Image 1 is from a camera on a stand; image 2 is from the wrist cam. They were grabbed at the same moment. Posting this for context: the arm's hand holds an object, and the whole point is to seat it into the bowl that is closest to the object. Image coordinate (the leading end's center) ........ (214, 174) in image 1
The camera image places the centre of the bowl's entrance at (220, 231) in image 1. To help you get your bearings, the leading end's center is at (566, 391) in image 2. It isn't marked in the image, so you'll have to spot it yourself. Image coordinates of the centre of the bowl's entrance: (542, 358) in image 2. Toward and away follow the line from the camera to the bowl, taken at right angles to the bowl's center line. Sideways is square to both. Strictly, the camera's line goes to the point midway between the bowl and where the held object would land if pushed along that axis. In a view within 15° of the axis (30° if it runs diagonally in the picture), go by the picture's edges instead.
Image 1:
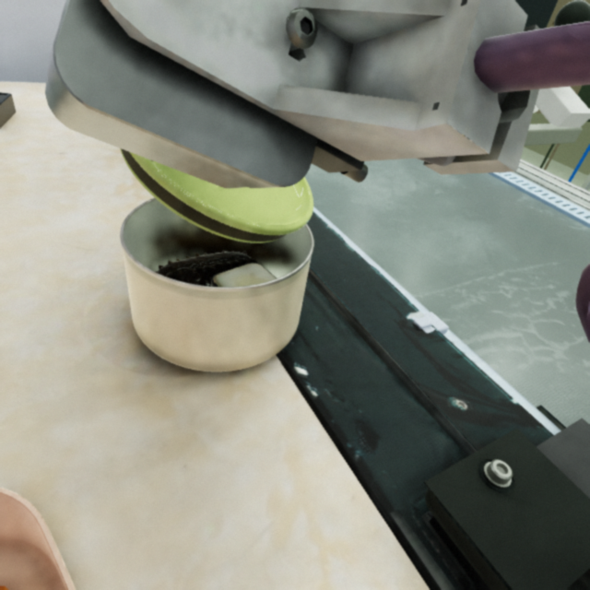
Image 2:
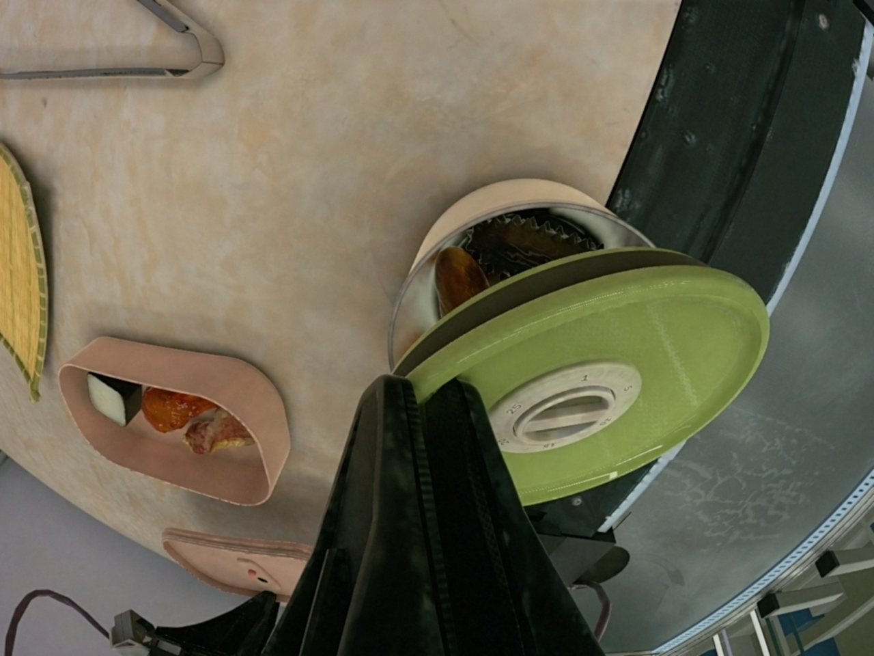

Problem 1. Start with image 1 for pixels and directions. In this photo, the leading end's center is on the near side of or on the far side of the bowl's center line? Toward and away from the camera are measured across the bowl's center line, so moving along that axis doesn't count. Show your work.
Image 1: leading end at (214, 174), bowl at (220, 231)
Image 2: leading end at (566, 391), bowl at (542, 358)
Let g be the gap along the axis, d the offset away from image 1's camera, and s the offset to the right in image 1
s ≈ -5.0 mm
In image 1 it looks 32.1 mm out along the axis: 0.86 g + 0.51 d + 0.01 s = 32.1
In image 2 it looks 4.4 mm across the axis (right is positive): 0.86 d + 0.5 s = 4.4
Solving: g = 32.6 mm, d = 8.0 mm
Answer: far side
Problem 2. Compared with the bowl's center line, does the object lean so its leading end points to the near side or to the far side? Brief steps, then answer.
Leading end at (214, 174)
10 mm back along its center line: (222, 160)
If it were straight, that would be at (215, 157)
The difference has a component of 0.9 px to the near side
At about 0.68 px/mm, that's 0.9 / 0.68 = 1.3 mm
Its back end leans asin(1.3 / 10) = 7° that way, so its leading end points to the far side
Answer: far side
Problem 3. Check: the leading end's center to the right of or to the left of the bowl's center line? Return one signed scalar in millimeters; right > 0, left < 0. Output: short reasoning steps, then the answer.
Leading end at (214, 174), bowl at (220, 231)
Gap along the axis ≈ 32.6 mm
Pushed straight in, it lands at (212, 224)
Its miss has a component of 8.3 px left
Scale that way ≈ 1.65 px/mm
Offset = 8.3 / 1.65 = 5.0 mm
Answer: -5.0
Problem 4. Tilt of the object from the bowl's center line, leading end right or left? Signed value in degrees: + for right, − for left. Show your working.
Leading end at (214, 174)
10 mm back along its center line: (222, 160)
If it were straight, that would be at (215, 157)
The difference has a component of 7.2 px right
At about 1.82 px/mm, that's 7.2 / 1.82 = 4.0 mm
Its back end leans asin(4.0 / 10) = 24° that way, so its leading end points left
Answer: -24
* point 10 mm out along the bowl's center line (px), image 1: (221, 217)
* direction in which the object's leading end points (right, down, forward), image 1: [-0.54, 0.61, 0.58]
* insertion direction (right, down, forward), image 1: [-0.15, 0.78, 0.61]
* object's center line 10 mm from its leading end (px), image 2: (577, 421)
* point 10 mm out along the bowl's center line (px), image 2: (546, 374)
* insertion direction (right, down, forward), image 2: [0.08, -0.47, 0.88]
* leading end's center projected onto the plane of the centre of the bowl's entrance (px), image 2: (549, 336)
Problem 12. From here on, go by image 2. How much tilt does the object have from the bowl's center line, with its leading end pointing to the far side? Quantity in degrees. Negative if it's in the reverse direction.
-24
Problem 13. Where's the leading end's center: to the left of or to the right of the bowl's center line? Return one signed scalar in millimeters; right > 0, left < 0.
4.6
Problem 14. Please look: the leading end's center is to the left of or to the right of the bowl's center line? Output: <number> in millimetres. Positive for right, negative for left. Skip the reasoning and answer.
4.6
